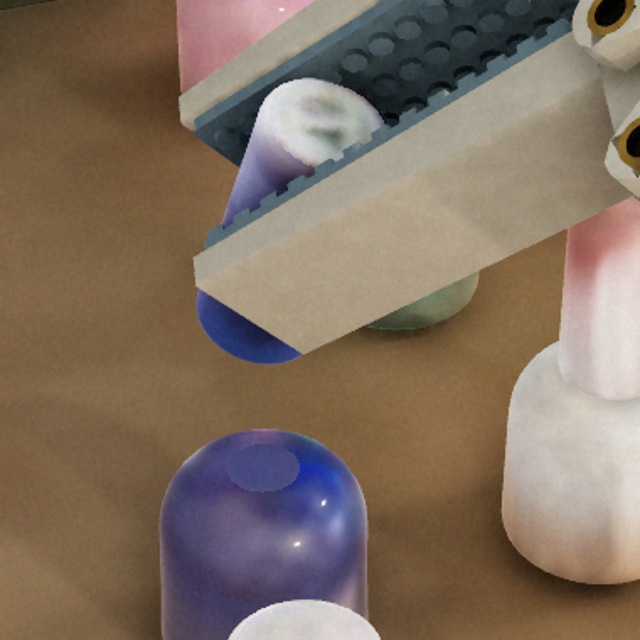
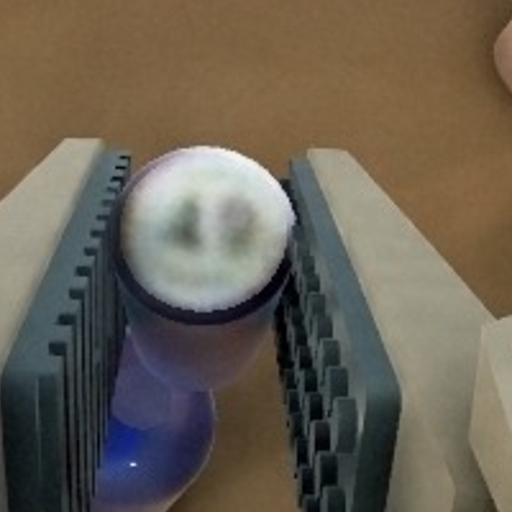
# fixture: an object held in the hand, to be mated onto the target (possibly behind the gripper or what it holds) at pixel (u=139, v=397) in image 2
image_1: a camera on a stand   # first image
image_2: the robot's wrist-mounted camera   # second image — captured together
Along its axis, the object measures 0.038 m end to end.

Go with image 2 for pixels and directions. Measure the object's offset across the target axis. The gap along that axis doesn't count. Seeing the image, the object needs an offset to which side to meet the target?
The left
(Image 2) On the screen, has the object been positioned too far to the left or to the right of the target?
It has been positioned too far to the right.
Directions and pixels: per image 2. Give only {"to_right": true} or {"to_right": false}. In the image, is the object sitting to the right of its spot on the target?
{"to_right": true}
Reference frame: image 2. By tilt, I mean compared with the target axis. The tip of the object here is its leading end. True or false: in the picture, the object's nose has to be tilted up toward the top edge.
False
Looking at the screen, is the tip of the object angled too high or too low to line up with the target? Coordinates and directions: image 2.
Too high
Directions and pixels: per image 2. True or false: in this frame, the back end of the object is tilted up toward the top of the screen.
False
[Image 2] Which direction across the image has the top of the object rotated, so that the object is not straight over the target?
Left
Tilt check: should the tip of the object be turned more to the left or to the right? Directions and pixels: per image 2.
left
